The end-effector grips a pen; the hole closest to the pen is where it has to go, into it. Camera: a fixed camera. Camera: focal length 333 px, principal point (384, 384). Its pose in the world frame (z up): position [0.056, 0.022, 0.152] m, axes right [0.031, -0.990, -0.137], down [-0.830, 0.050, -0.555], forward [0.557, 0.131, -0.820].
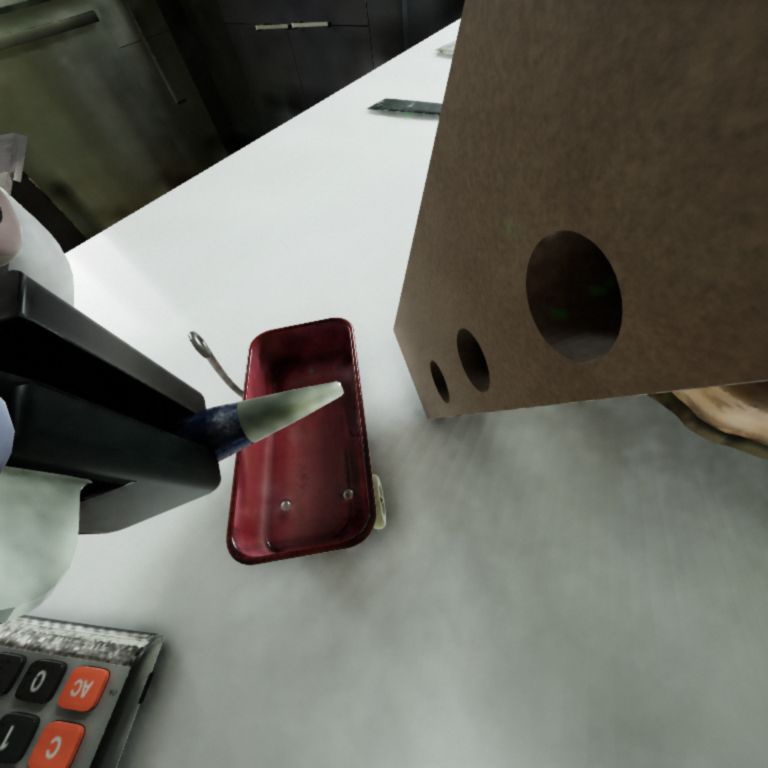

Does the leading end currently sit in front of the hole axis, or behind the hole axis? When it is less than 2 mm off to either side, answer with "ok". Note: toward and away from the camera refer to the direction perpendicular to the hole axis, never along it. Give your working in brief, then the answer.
Leading end at (342, 387), hole at (472, 360)
Gap along the axis ≈ 30.3 mm
Pushed straight in, it lands at (483, 336)
Its miss has a component of 19.4 px toward the viewer
Scale that way ≈ 1.71 px/mm
Offset = 19.4 / 1.71 = 11.3 mm
Final answer: In front
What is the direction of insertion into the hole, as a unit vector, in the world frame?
[0.36, -0.93, 0.00]
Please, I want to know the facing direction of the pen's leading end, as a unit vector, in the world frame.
[0.36, -0.93, 0.00]
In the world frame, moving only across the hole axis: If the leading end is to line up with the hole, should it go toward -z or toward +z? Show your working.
Move toward the bottom of the picture ≈ 4.2 mm, along [-0.77, -0.29, -0.57]
Move away from the viewer ≈ 11.4 mm, along [0.53, 0.20, -0.82]
z: 4.2 × -0.57 + 11.4 × -0.82 = -11.7 mm
Final answer: -z
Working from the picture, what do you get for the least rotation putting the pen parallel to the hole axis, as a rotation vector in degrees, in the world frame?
[0, 0, 0]
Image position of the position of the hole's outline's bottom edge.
(483, 392)
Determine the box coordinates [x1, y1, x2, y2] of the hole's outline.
[456, 328, 489, 392]
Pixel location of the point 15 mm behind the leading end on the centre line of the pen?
(268, 414)
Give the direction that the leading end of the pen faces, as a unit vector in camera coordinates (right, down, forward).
[0.94, -0.34, 0.07]
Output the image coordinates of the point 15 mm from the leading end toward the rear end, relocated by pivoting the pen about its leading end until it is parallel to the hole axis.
(268, 414)
